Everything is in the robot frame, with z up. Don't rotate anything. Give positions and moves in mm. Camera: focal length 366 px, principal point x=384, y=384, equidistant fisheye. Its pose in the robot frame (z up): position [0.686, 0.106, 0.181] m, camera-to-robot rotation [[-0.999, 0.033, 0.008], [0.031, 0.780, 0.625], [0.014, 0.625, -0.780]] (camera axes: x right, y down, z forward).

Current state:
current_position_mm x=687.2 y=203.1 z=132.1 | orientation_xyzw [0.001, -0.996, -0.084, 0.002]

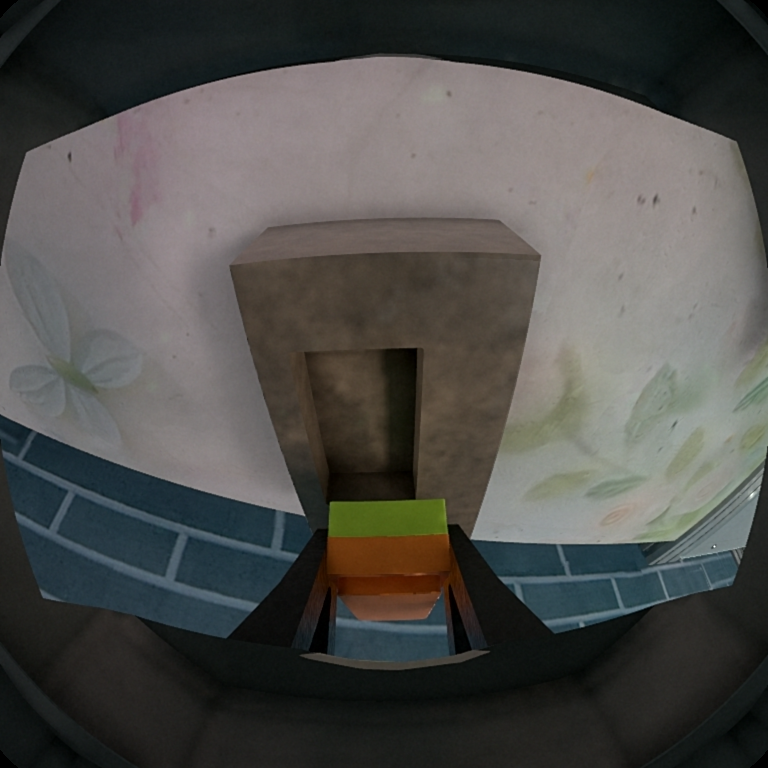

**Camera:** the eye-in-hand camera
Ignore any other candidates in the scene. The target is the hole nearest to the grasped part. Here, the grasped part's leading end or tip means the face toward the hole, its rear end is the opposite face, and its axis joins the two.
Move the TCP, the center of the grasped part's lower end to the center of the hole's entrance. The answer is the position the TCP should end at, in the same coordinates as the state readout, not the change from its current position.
x=693.5 y=167.1 z=120.3
